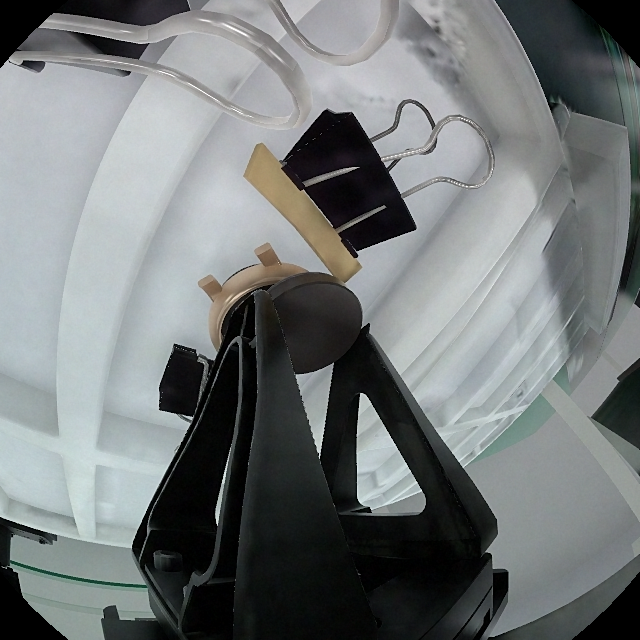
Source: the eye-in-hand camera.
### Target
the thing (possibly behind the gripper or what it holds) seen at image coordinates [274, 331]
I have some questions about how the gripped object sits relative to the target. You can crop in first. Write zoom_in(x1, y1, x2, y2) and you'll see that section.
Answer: zoom_in(90, 110, 410, 430)
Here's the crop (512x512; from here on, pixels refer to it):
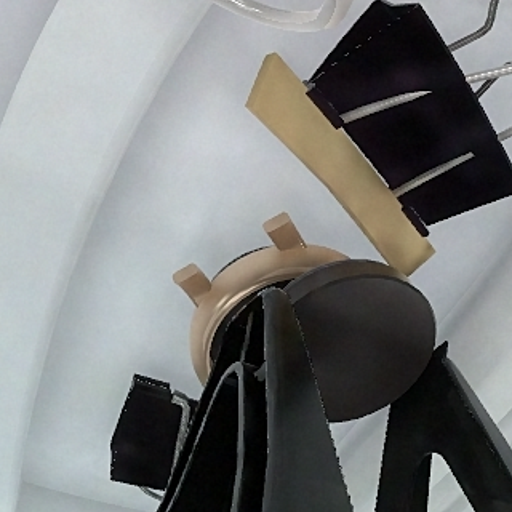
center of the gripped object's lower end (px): (342, 336)
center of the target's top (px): (295, 354)
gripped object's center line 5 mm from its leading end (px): (350, 352)
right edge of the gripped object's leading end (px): (419, 302)
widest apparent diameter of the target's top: 195 px
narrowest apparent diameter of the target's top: 152 px
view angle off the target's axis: 40 deg
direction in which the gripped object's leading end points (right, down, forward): [-0.35, -0.58, 0.74]
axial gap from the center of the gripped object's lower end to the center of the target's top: 2.0 mm
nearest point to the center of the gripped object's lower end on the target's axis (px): (298, 360)
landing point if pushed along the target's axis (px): (339, 330)
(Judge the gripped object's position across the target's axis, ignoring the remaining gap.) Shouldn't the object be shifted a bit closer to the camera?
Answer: No
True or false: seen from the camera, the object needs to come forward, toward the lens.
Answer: False
